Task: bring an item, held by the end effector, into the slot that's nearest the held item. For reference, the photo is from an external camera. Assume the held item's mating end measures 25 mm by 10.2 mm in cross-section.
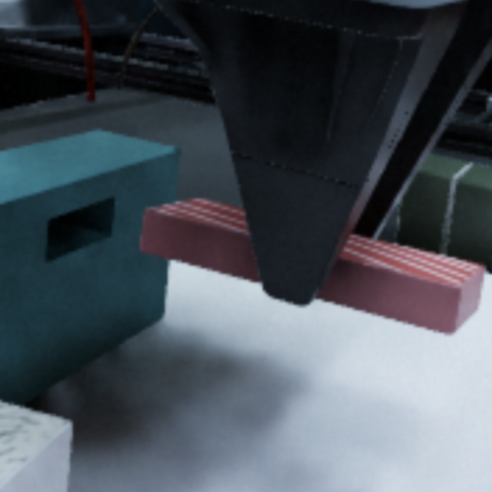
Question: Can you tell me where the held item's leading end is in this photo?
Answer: (169, 222)
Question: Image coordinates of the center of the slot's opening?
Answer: (81, 228)
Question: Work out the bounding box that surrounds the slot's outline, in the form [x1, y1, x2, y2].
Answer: [45, 196, 115, 263]
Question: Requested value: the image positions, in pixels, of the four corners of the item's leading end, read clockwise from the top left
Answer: (142, 208), (199, 197), (193, 236), (136, 251)
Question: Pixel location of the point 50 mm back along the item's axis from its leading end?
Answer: (360, 271)
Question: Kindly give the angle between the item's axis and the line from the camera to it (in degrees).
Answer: 59°
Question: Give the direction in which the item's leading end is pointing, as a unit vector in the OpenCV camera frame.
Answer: [-0.92, -0.17, 0.36]
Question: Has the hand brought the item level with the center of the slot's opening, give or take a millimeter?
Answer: No
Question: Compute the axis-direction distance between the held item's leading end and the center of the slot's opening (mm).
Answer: 22.5 mm
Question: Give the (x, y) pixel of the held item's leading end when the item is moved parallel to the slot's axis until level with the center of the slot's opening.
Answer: (92, 202)
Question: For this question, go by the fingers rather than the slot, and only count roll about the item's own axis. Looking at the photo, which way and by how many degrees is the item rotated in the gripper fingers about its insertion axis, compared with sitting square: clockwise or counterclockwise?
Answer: clockwise, 10°
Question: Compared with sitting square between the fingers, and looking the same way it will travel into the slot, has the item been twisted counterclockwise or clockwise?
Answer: clockwise
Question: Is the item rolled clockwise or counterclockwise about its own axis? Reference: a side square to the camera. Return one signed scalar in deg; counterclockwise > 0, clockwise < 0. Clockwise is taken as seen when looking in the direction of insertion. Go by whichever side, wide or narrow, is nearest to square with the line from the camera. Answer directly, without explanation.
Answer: 15
